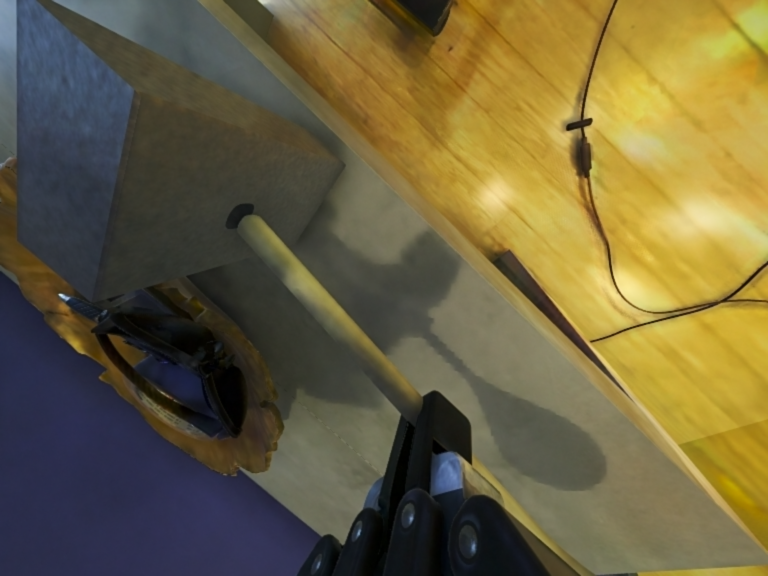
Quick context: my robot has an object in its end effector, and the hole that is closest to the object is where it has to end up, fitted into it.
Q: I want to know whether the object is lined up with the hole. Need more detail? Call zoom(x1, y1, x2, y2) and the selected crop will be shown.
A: zoom(190, 170, 320, 300)
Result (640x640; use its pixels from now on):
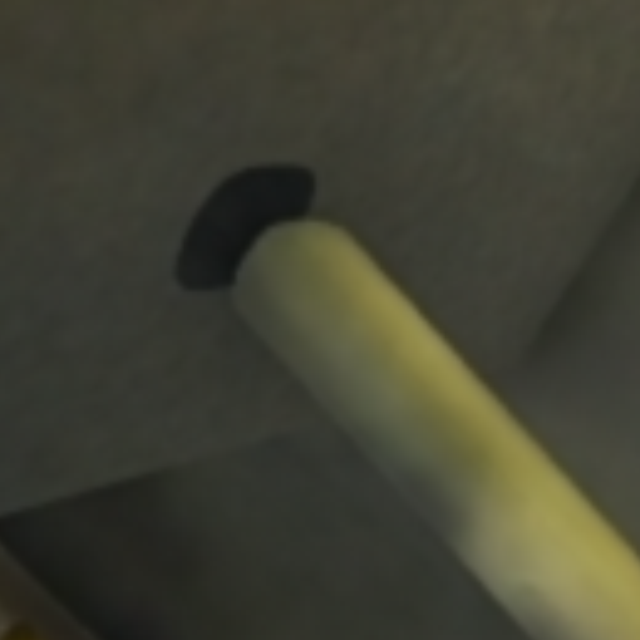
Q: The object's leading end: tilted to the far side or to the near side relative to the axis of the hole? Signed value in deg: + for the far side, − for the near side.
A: 6
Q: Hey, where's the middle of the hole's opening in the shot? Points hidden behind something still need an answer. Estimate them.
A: (247, 228)
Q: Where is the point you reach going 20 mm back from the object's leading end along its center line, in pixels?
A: (432, 425)
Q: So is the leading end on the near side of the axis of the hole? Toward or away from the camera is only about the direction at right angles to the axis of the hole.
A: no
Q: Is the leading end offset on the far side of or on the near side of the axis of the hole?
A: far side
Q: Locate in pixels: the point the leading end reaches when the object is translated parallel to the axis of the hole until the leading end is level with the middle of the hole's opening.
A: (259, 239)
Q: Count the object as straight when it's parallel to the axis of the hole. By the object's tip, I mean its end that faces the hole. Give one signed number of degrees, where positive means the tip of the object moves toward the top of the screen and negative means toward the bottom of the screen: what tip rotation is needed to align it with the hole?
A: -5
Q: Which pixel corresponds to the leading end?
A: (283, 261)
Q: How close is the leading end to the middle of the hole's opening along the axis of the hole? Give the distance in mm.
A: 3 mm
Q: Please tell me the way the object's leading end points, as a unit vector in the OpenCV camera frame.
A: [-0.68, -0.73, 0.06]
